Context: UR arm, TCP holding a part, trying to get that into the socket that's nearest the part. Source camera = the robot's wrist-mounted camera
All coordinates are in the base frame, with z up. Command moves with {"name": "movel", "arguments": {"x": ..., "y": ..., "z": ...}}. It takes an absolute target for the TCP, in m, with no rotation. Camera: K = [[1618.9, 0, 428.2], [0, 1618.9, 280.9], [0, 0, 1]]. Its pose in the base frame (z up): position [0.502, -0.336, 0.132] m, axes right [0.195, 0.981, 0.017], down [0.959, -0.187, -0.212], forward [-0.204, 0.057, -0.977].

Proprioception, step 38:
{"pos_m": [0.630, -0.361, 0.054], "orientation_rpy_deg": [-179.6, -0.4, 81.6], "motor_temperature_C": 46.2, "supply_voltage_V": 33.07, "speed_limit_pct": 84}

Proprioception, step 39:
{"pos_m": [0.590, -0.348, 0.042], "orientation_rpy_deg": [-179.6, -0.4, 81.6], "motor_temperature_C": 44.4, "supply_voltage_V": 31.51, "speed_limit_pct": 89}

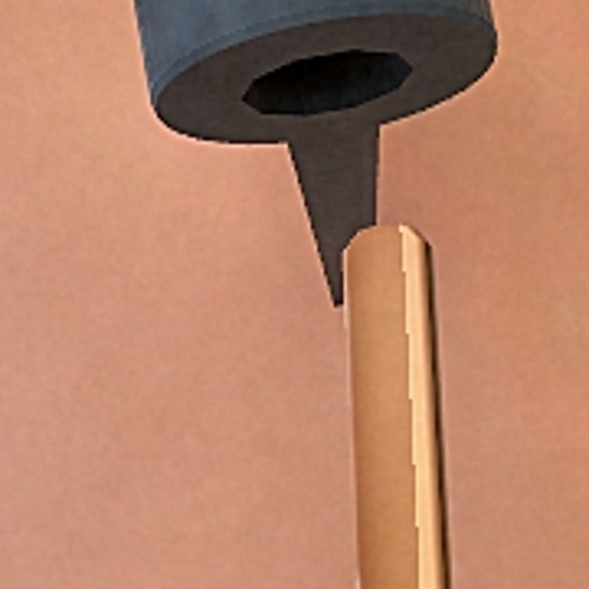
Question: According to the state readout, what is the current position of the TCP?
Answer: [0.590, -0.348, 0.042]
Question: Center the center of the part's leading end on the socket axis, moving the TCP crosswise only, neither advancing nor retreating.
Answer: {"name": "movel", "arguments": {"x": 0.590, "y": -0.350, "z": 0.049}}
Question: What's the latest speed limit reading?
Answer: 89%
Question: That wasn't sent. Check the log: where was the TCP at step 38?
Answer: [0.630, -0.361, 0.054]
